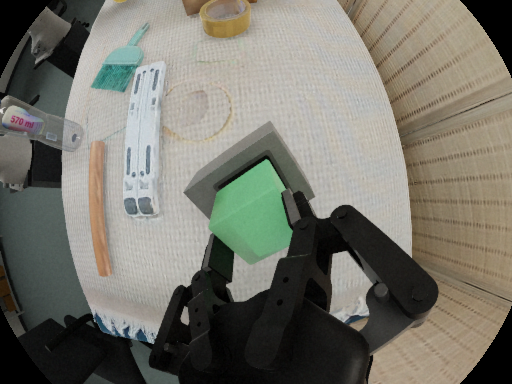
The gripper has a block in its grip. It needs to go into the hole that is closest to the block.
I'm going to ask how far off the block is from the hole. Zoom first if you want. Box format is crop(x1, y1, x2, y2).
crop(170, 90, 320, 240)
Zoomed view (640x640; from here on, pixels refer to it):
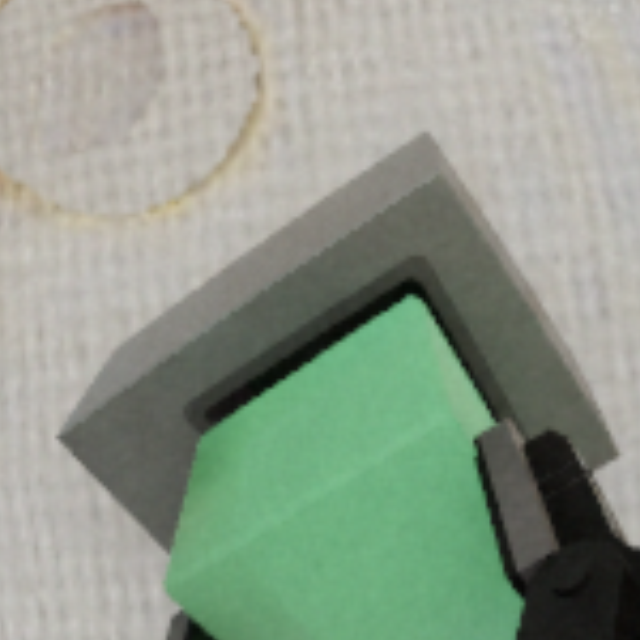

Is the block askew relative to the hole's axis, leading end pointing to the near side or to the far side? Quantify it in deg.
0°

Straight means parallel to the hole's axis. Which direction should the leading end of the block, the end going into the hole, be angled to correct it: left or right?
right

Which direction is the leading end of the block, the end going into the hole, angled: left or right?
left

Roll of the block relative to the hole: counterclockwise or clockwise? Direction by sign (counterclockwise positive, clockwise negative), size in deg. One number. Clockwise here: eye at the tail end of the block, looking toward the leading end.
0

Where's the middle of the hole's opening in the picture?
[372, 435]

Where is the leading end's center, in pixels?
[372, 455]

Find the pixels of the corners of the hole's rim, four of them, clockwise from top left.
[200, 413], [412, 275], [538, 458], [338, 567]

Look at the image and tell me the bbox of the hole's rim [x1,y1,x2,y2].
[200, 275, 538, 567]

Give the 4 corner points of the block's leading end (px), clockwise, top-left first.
[194, 437], [413, 290], [542, 471], [338, 588]

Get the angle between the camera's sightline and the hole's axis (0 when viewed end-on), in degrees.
30

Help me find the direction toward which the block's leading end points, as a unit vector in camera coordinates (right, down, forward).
[-0.03, -0.50, 0.87]

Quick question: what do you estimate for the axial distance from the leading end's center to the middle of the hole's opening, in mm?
8.6

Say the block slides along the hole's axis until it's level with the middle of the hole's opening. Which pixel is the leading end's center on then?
[373, 435]

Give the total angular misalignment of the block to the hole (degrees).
3
